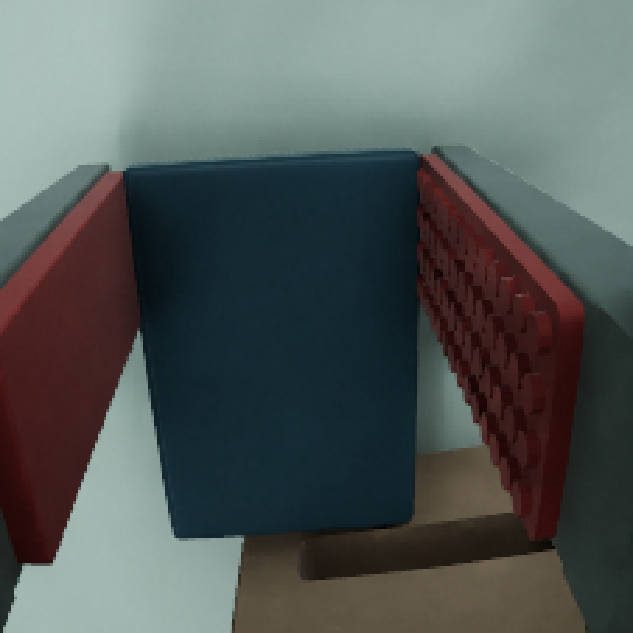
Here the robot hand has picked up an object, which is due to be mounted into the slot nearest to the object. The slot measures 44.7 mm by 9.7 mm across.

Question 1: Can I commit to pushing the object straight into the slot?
No. Swing the object's back end 8° left and 7° toward the camera, pivoting on its leading end. Turn it 7° clockwise, as seen from its back end. Move the object 22.2 mm right and 7.2 mm toward the camera. Then guide it straight in.

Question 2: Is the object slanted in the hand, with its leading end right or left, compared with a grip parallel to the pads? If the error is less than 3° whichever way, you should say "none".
none
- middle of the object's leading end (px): (293, 527)
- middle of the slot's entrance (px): (433, 544)
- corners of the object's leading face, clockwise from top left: (174, 524), (409, 507), (414, 525), (172, 543)
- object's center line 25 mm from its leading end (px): (284, 399)
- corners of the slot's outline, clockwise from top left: (299, 538), (562, 503), (574, 545), (297, 581)
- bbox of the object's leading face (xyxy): [172, 507, 414, 543]
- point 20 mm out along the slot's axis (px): (424, 456)
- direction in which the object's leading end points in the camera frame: [0.05, 0.94, 0.34]
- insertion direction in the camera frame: [0.18, 0.88, 0.45]
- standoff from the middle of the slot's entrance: 3.2 mm
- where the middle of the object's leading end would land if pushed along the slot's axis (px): (296, 539)
